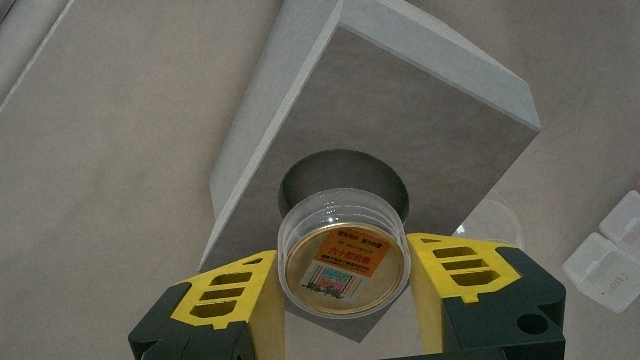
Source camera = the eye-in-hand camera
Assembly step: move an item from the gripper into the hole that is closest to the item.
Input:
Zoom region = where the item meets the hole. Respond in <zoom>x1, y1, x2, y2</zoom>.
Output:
<zoom>170, 80, 450, 360</zoom>
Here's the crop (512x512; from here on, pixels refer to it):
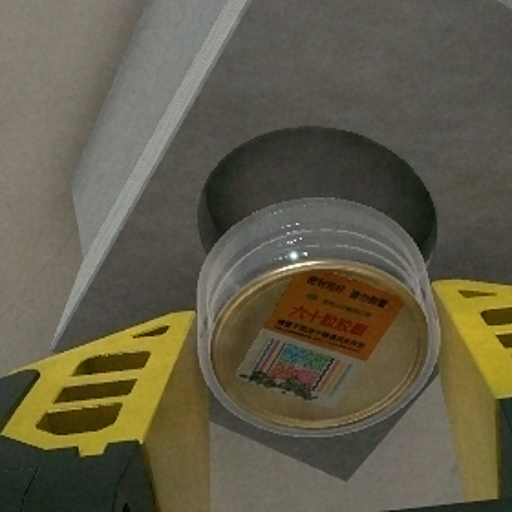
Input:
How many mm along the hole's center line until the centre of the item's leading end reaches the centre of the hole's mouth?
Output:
15 mm
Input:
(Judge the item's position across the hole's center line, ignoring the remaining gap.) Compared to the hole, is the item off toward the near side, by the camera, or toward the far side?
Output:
Toward the far side, 2 mm.
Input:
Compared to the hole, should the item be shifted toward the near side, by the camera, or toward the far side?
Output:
Toward the near side, 2 mm.
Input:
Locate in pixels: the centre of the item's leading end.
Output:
[312, 292]
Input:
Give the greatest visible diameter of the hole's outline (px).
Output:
240
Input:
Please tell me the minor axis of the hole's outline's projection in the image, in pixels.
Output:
191
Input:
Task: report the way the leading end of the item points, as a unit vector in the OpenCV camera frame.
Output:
[-0.06, -0.54, 0.84]
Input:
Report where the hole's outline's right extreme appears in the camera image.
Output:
[436, 245]
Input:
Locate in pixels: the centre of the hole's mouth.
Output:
[316, 228]
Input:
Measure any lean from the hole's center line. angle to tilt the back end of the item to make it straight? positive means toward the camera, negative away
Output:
-3°
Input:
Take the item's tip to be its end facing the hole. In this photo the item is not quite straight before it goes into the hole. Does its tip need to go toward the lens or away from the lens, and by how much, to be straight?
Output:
Toward the lens, 3°
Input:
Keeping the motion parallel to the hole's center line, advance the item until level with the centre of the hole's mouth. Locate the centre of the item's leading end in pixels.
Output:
[319, 240]
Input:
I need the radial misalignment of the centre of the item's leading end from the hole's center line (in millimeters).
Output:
3
